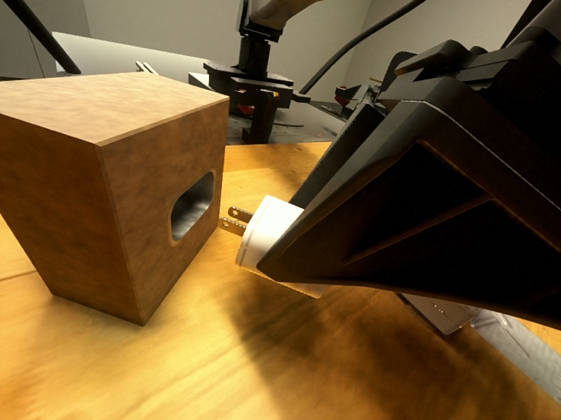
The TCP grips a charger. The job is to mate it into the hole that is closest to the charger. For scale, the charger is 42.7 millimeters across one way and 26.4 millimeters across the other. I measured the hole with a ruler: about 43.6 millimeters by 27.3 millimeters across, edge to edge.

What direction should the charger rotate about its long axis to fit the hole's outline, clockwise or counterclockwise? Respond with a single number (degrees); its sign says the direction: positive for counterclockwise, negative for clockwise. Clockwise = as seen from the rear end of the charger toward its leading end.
7

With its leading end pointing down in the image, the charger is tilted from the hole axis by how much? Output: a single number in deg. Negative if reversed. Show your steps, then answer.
Leading end at (223, 215)
20 mm back along its center line: (259, 229)
If it were straight, that would be at (260, 227)
The difference has a component of 2.6 px down in the image
At about 1.93 px/mm, that's 2.6 / 1.93 = 1.3 mm
Its rear end leans asin(1.3 / 20) = 4° that way, so its leading end points up in the image
So: -4

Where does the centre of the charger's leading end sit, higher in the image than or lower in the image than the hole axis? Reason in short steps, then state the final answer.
Leading end at (223, 215), hole at (195, 204)
Gap along the axis ≈ 18.5 mm
Pushed straight in, it lands at (190, 204)
Its miss has a component of 1.9 px down in the image
Scale that way ≈ 1.87 px/mm
Offset = 1.9 / 1.87 = 1.0 mm
So: lower

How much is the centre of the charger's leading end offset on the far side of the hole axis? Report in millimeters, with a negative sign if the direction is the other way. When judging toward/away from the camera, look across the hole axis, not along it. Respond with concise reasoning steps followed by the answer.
Leading end at (223, 215), hole at (195, 204)
Gap along the axis ≈ 18.5 mm
Pushed straight in, it lands at (190, 204)
Its miss has a component of 4.1 px toward the camera
Scale that way ≈ 0.78 px/mm
Offset = 4.1 / 0.78 = 5.3 mm
So: -5.3

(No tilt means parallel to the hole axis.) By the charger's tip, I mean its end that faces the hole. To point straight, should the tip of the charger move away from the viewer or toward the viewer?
away

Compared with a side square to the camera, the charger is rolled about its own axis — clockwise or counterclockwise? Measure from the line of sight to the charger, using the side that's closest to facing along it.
counterclockwise
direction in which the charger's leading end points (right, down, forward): [-0.93, -0.37, 0.01]
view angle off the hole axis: 67 deg
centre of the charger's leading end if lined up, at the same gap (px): (226, 214)
